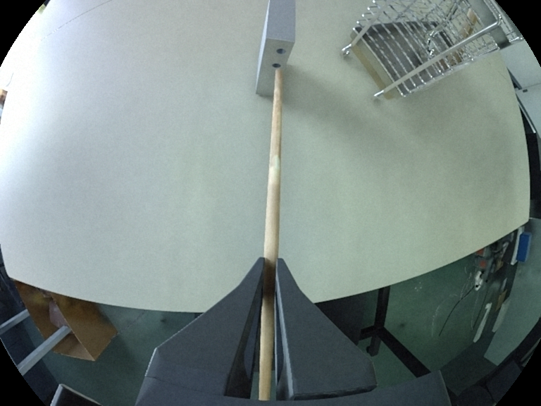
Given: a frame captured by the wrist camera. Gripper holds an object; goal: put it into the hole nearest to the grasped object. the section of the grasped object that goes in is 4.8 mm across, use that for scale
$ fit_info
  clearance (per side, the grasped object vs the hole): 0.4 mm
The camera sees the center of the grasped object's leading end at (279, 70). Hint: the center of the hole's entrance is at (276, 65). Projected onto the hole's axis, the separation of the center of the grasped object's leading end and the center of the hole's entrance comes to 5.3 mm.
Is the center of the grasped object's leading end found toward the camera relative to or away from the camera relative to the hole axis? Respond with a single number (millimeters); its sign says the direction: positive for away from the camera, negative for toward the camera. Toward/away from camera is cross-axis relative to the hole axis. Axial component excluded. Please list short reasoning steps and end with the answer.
Leading end at (279, 70), hole at (276, 65)
Gap along the axis ≈ 5.3 mm
Pushed straight in, it lands at (279, 64)
Its miss has a component of 1.7 px toward the camera
Scale that way ≈ 0.82 px/mm
Offset = 1.7 / 0.82 = 2.1 mm
Final answer: -2.1

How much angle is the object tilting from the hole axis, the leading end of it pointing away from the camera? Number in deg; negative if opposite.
6

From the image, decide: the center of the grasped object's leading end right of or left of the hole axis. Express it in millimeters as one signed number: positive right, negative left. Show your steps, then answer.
Leading end at (279, 70), hole at (276, 65)
Gap along the axis ≈ 5.3 mm
Pushed straight in, it lands at (279, 64)
Its miss has a component of 2.9 px right
Scale that way ≈ 1.54 px/mm
Offset = 2.9 / 1.54 = 1.9 mm
Final answer: 1.9

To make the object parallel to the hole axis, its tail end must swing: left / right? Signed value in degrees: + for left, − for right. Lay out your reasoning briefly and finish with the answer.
Leading end at (279, 70)
50 mm back along its center line: (276, 140)
If it were straight, that would be at (275, 143)
The difference has a component of 1.1 px right
At about 1.77 px/mm, that's 1.1 / 1.77 = 0.6 mm
Its tail end leans asin(0.6 / 50) = 1° that way, so its leading end points left
Final answer: 1

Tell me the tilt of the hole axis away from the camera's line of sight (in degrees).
55

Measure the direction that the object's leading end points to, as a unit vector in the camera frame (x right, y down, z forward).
[0.04, -1.00, 0.05]
